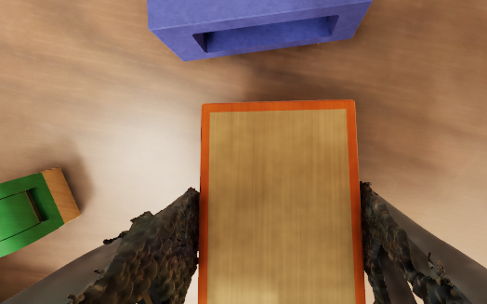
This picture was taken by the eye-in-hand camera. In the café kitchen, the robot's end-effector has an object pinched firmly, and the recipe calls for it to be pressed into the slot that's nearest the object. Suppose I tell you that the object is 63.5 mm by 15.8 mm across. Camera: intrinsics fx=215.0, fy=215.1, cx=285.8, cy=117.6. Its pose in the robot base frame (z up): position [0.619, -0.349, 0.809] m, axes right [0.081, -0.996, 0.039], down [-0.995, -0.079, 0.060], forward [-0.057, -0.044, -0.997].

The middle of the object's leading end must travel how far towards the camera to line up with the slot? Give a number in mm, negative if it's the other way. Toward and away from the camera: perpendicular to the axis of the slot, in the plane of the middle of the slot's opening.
0.0

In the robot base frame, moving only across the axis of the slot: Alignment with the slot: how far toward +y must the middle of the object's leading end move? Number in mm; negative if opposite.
0.2

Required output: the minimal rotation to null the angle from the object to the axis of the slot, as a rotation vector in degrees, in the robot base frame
[1, 5, 7]

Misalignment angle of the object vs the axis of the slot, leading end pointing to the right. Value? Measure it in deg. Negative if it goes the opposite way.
7

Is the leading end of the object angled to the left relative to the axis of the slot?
no

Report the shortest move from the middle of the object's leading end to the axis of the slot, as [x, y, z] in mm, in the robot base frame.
[0.0, 0.2, 0.0]

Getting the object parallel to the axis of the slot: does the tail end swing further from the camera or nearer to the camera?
nearer

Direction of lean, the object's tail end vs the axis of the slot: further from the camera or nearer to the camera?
further

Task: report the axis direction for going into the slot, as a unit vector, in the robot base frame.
[0.95, 0.22, -0.24]

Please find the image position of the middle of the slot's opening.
x=267, y=35

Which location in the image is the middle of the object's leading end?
x=278, y=104

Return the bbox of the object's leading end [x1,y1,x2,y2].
[200, 98, 355, 108]

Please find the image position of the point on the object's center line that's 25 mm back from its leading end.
x=279, y=161

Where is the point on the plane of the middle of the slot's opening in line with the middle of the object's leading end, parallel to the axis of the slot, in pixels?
x=268, y=35
